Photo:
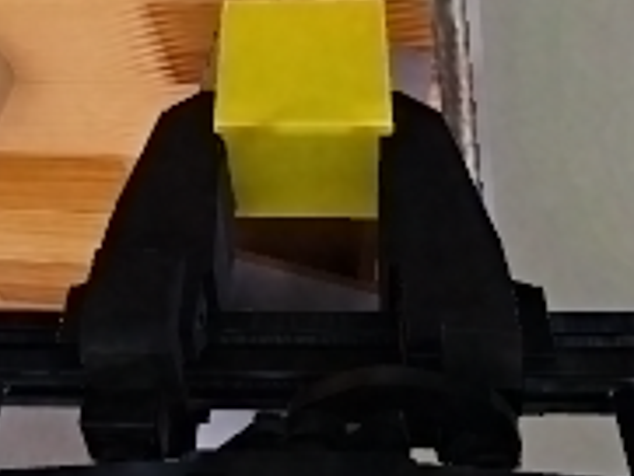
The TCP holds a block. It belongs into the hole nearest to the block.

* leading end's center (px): (306, 152)
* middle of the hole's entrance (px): (299, 183)
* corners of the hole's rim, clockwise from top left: (233, 95), (389, 134), (374, 283), (198, 239)
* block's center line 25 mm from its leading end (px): (301, 69)
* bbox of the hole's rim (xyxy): [198, 95, 389, 283]
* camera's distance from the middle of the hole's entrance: 19.5 cm
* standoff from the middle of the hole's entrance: 4.8 mm
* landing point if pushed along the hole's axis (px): (301, 165)
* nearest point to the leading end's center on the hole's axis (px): (304, 170)
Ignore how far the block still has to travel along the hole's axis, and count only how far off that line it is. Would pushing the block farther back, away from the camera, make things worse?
Yes
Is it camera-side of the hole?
No.
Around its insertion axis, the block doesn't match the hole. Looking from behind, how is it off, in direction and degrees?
Counter-clockwise by 7.9°
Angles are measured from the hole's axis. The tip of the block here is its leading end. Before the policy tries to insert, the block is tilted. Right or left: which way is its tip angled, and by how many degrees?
Right, 12.9 degrees
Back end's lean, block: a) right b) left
b
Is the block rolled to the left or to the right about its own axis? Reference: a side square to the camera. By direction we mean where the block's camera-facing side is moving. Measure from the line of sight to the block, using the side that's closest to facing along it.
left
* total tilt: 13.3°
